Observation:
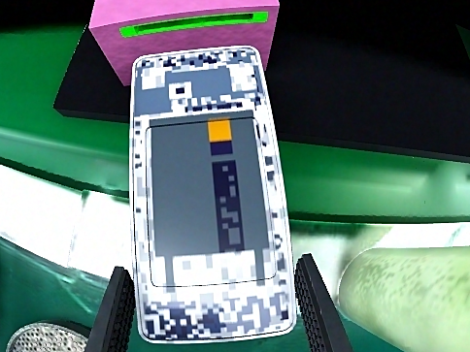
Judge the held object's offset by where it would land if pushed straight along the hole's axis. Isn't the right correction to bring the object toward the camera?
Yes
